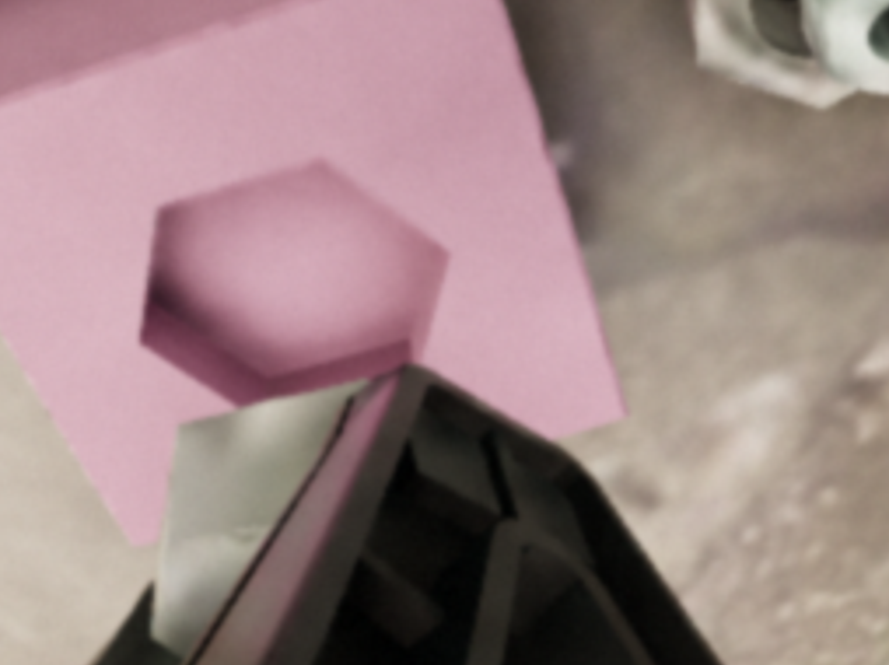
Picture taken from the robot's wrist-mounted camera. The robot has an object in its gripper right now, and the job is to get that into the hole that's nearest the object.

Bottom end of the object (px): (327, 492)
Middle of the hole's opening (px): (291, 300)
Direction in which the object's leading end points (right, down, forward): [-0.01, -0.54, 0.84]
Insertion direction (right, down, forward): [-0.01, -0.44, 0.90]
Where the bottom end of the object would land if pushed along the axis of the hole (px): (323, 267)
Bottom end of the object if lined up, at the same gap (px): (287, 527)

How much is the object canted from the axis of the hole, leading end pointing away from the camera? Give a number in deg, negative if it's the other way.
-7

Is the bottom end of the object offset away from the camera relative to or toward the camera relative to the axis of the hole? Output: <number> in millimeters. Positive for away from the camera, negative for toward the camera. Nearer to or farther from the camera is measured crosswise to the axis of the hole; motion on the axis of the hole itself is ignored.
-3.1

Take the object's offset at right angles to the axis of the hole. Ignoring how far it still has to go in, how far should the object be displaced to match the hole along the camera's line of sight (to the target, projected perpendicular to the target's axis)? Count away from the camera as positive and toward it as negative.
+3.1 mm
